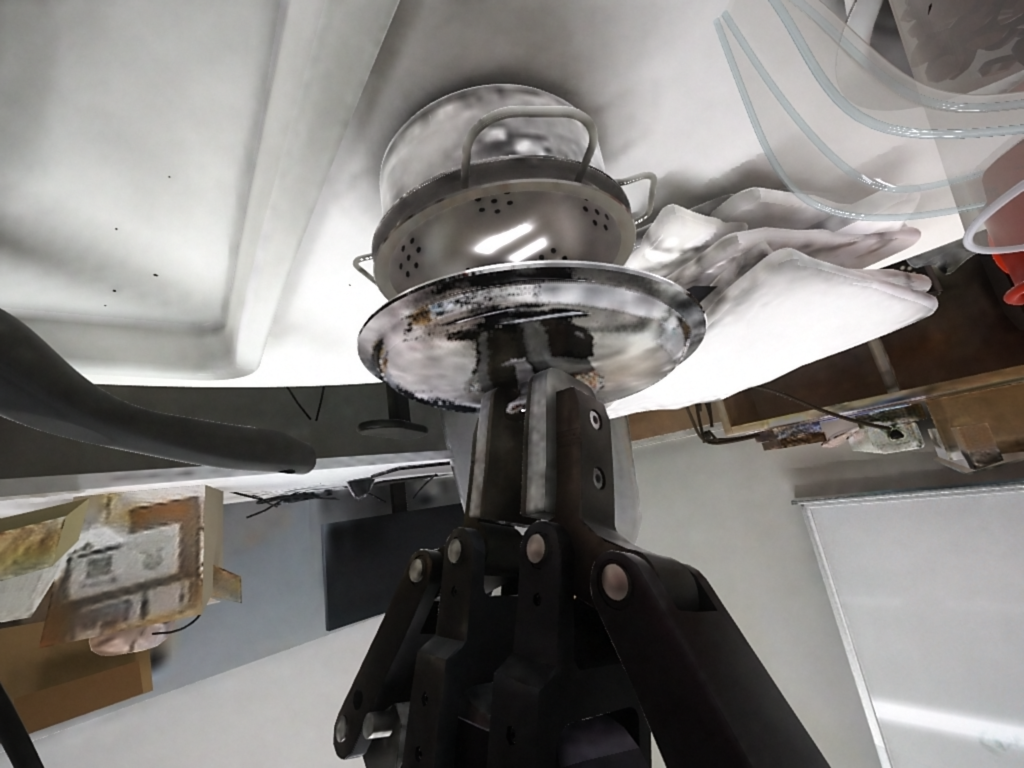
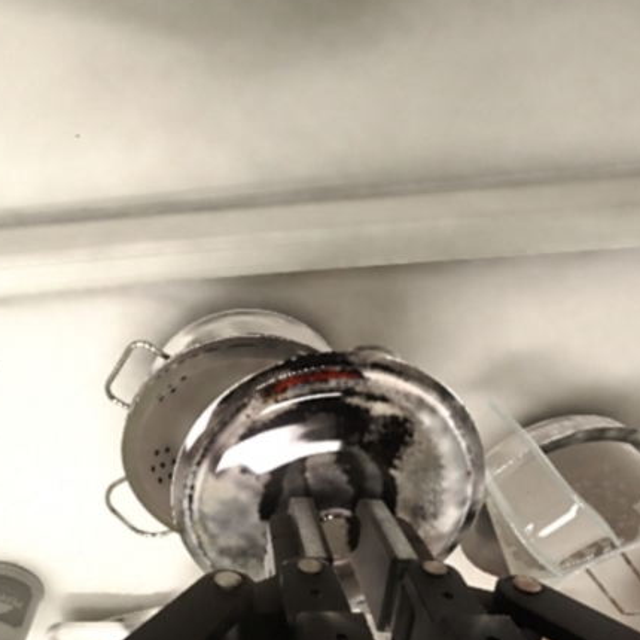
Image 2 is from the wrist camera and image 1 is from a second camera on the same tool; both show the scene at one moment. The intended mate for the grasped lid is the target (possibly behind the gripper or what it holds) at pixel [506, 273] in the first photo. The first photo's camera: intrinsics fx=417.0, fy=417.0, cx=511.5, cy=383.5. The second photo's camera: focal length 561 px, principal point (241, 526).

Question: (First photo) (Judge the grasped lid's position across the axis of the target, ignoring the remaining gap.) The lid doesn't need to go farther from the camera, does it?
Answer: Yes, it does.
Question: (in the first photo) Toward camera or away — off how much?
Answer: 29.7 mm toward the camera.
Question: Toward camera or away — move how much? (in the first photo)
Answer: 29.7 mm away from the camera.
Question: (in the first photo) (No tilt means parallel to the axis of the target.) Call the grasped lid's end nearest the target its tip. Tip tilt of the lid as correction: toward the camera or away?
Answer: As correction, the tip should be tilted 5° toward the camera.
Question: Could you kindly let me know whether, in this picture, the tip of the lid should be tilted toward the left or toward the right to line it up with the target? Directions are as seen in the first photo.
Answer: The tip should be tilted toward the left.
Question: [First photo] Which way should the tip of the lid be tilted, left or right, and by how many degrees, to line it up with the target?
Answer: Left, 6 degrees
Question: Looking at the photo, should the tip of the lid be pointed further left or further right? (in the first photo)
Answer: It should be pointed further left.
